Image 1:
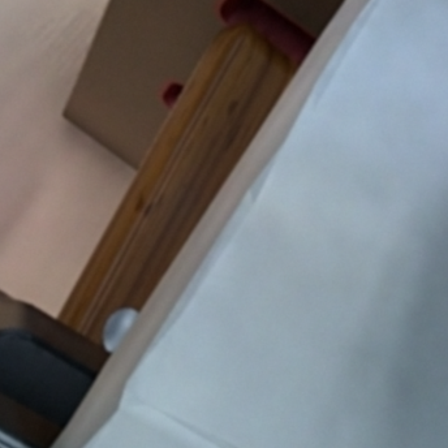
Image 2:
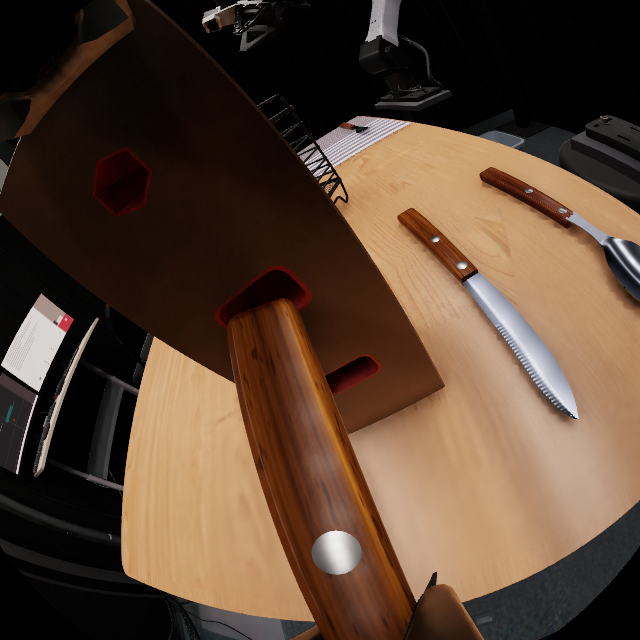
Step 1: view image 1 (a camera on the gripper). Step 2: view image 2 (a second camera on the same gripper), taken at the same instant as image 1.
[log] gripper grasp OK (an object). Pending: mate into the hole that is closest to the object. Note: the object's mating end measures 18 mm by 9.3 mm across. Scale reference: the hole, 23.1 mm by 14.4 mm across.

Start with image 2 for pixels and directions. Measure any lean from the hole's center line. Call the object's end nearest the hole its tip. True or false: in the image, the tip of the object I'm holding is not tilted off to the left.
False

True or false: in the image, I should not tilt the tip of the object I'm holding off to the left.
True

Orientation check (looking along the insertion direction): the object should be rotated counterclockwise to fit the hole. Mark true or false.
True

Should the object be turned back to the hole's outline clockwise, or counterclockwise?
counterclockwise
